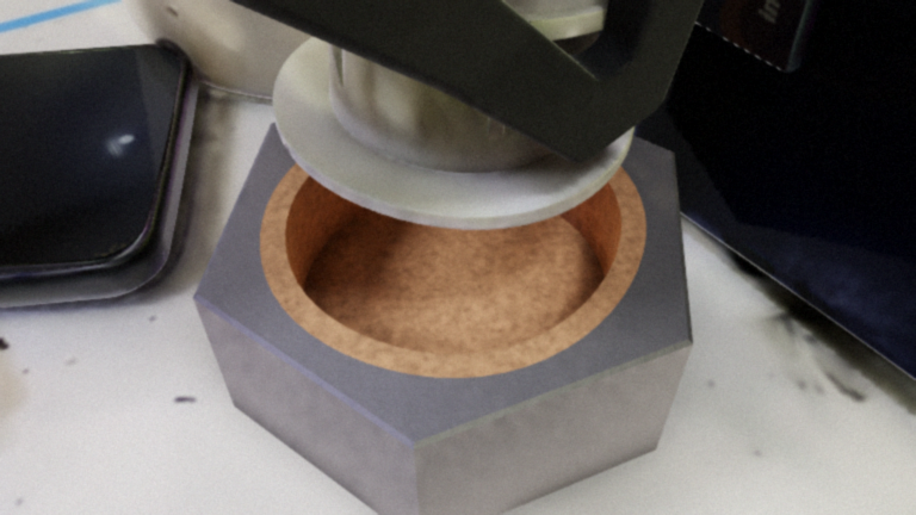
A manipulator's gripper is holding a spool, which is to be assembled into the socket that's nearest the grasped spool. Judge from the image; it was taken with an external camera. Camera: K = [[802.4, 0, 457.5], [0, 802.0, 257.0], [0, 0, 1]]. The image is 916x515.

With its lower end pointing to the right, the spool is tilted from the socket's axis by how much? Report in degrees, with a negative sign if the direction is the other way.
-5.0
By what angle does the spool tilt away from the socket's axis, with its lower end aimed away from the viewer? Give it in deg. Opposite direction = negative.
-1.2
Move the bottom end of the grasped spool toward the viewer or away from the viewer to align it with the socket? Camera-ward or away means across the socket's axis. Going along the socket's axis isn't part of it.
toward
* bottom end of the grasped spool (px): [457, 106]
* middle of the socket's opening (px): [454, 216]
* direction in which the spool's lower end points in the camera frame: [-0.08, 0.69, 0.72]
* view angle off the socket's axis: 45.7 deg
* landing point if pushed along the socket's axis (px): [457, 195]
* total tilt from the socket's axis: 5.1 deg
